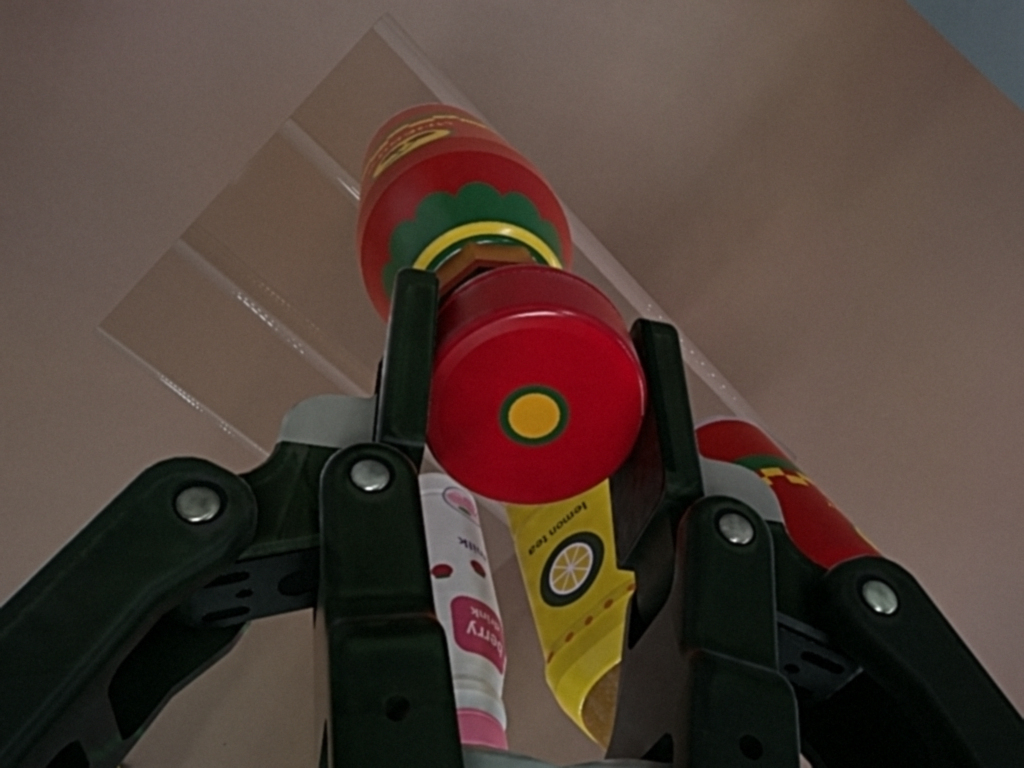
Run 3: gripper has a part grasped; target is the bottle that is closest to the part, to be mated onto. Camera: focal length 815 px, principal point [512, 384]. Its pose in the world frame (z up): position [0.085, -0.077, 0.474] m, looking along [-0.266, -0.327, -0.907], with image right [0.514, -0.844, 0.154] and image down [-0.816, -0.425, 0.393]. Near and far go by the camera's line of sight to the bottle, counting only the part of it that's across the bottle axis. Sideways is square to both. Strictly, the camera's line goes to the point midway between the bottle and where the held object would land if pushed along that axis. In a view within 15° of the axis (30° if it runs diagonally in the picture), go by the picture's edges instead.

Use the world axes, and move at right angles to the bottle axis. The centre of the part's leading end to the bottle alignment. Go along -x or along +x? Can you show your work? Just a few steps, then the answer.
Move right ≈ -2.5 mm, along [0.80, -0.60, 0.00]
Move to the far side ≈ 1.4 mm, along [-0.60, -0.80, 0.00]
x: -2.5 × 0.8 + 1.4 × -0.6 = -2.8 mm
Answer: -x
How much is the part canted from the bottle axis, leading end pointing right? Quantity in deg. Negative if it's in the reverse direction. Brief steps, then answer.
Leading end at [525, 361]
10 mm back along its center line: [530, 388]
If it were straight, that would be at [536, 383]
The difference has a component of 7.5 px left
At about 6.2 px/mm, that's 7.5 / 6.2 = 1.2 mm
Its tail end leans asin(1.2 / 10) = 7° that way, so its leading end points right
Answer: +7
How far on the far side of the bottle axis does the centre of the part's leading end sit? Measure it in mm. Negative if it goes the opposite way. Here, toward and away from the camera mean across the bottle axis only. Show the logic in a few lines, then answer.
Leading end at [525, 361], bottle at [498, 331]
Gap along the axis ≈ 22.0 mm
Pushed straight on, it lands at [506, 320]
Its miss has a component of 6.9 px to the near side
Scale that way ≈ 4.75 px/mm
Offset = 6.9 / 4.75 = 1.5 mm
Answer: -1.5
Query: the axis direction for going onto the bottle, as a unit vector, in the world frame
[0.00, 0.00, -1.00]
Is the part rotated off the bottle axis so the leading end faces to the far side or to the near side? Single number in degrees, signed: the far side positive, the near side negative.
-2
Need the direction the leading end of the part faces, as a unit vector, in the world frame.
[0.11, -0.05, -0.99]
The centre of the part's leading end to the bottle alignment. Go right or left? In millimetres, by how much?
2.5 mm left
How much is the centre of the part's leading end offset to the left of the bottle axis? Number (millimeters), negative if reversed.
-2.5
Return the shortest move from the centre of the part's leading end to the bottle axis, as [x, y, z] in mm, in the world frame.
[-2.8, 0.3, 0.0]
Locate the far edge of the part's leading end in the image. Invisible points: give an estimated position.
[561, 442]
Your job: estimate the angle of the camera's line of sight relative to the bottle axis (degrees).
21
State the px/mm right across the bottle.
5.1
